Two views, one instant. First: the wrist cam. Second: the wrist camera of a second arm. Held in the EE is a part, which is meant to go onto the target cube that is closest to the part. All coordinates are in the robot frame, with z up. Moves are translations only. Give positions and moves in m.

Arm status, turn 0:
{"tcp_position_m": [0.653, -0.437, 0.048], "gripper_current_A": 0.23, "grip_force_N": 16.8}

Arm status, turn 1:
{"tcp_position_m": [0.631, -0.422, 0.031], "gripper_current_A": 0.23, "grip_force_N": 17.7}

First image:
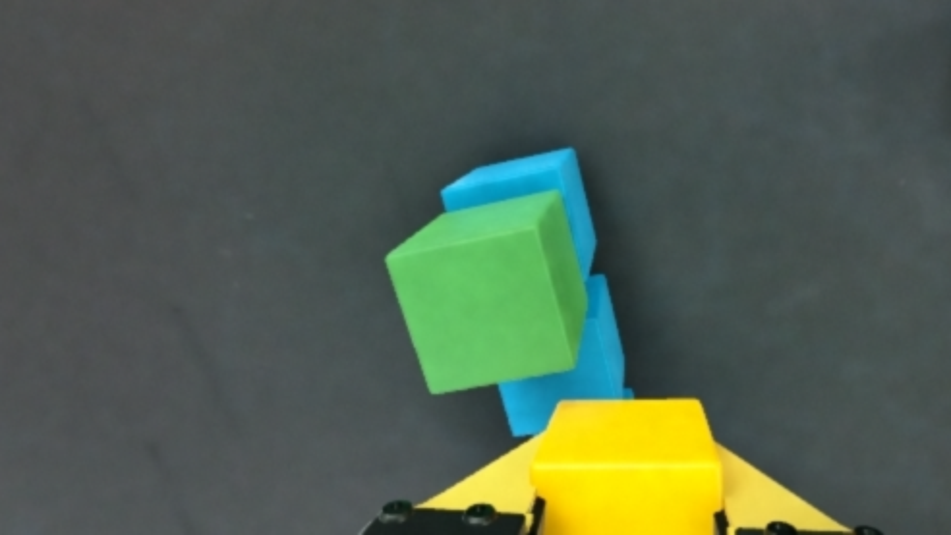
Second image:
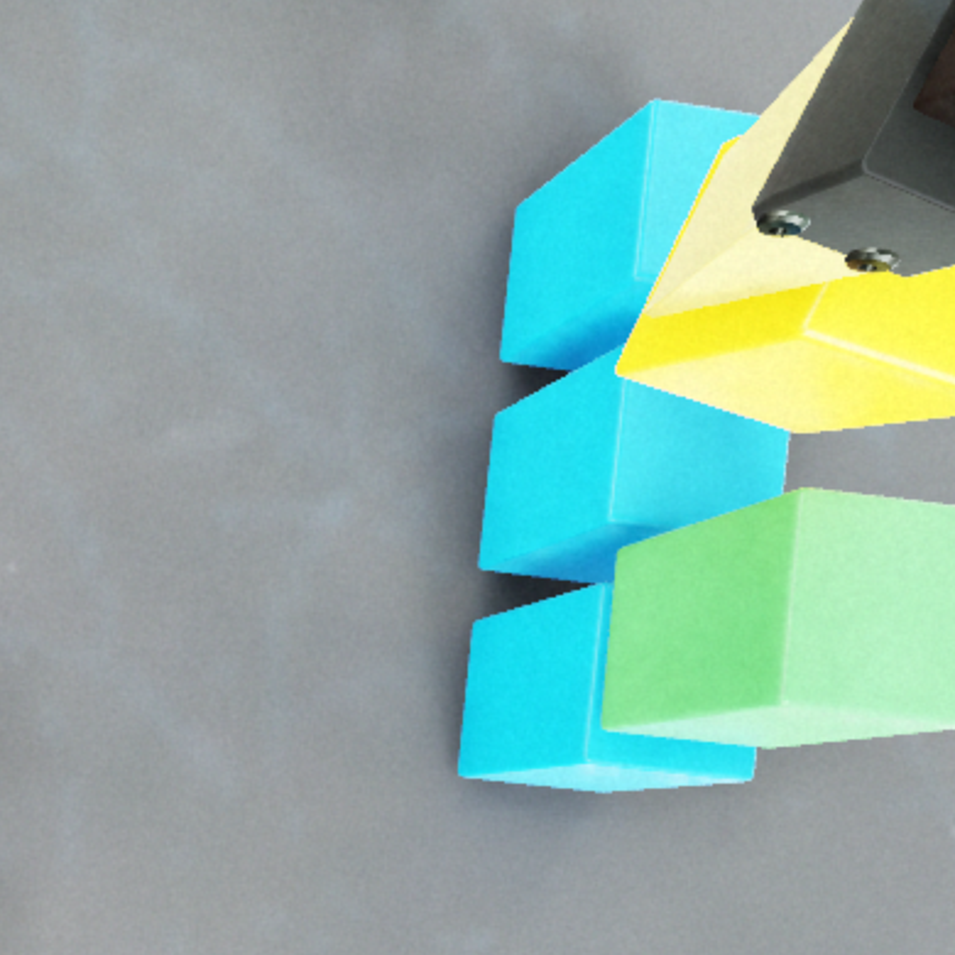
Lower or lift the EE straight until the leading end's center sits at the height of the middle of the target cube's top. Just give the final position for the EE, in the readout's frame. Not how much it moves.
[0.631, -0.422, 0.005]

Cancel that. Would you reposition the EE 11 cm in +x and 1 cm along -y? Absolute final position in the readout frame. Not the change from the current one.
[0.741, -0.432, 0.031]

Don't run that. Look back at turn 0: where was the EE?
[0.653, -0.437, 0.048]

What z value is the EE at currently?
0.031
